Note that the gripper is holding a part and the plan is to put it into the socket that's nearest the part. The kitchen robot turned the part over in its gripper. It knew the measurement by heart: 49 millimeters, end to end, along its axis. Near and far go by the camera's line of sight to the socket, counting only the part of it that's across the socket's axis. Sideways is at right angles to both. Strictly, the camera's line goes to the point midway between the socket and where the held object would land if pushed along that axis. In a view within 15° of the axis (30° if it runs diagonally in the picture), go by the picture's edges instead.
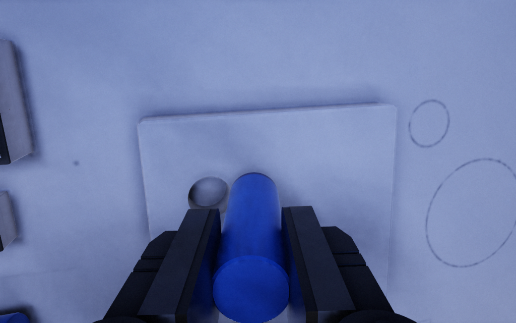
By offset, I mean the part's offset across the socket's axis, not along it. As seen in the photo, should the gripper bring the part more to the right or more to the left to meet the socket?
It should bring it more to the left.
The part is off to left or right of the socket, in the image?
Right
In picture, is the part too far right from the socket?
Yes
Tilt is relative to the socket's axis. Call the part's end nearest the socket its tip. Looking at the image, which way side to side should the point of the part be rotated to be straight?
Left
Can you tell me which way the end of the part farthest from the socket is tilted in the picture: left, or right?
Left
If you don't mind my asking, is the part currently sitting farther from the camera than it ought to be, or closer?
closer
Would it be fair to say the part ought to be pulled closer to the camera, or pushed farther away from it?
pushed
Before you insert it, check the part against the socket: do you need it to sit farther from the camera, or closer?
Farther
